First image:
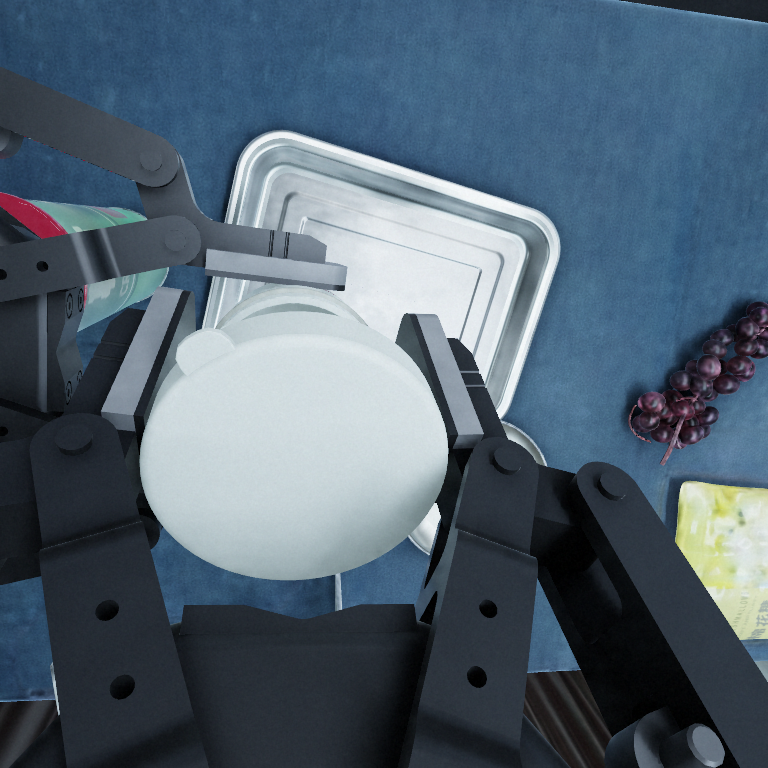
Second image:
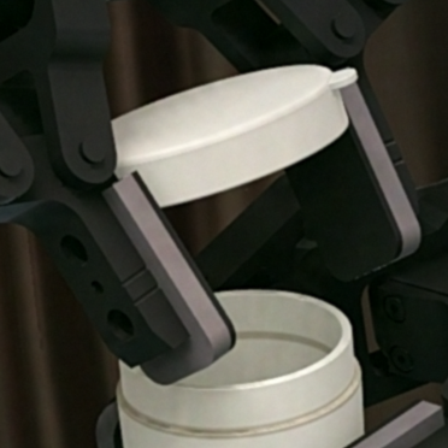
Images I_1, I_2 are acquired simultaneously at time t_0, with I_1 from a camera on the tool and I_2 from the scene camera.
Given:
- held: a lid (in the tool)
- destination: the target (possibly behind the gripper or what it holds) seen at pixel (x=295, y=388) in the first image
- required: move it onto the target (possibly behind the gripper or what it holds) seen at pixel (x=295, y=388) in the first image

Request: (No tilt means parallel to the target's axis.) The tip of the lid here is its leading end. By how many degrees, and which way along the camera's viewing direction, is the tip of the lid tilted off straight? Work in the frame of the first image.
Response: 16° toward the camera
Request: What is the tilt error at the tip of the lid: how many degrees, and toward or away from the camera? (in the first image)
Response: 16° toward the camera
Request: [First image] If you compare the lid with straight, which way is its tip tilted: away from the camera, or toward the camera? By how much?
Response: Toward the camera, 16 degrees
